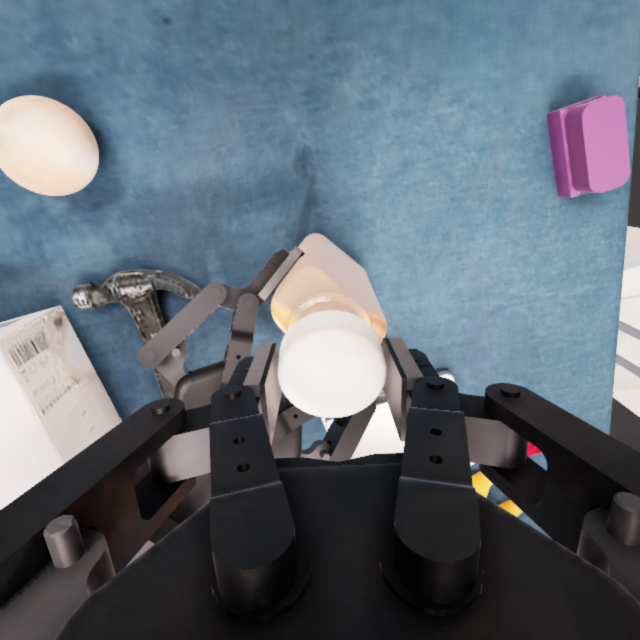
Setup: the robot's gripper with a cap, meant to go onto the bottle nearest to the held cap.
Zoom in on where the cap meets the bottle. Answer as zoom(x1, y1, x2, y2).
zoom(250, 240, 480, 470)
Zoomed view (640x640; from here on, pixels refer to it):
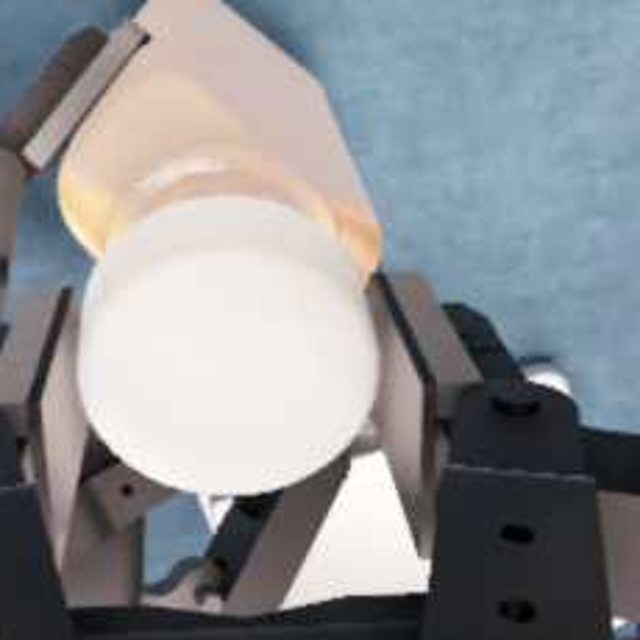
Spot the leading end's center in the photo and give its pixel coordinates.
[225, 318]
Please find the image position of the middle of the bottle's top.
[223, 288]
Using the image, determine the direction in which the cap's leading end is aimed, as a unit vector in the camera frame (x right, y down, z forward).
[-0.01, -0.50, 0.87]
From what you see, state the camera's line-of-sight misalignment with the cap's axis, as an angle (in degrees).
35
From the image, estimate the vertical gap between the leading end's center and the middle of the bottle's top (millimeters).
24.2
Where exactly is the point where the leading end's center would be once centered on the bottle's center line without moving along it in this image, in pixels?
[225, 352]
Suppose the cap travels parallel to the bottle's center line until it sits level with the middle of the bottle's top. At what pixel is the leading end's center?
[223, 257]
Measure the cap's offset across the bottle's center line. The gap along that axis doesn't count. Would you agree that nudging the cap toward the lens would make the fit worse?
Yes
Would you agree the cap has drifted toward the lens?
Yes
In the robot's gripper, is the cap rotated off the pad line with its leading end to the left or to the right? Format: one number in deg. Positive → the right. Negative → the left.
0
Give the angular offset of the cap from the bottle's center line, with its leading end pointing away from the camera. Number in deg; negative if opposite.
-10
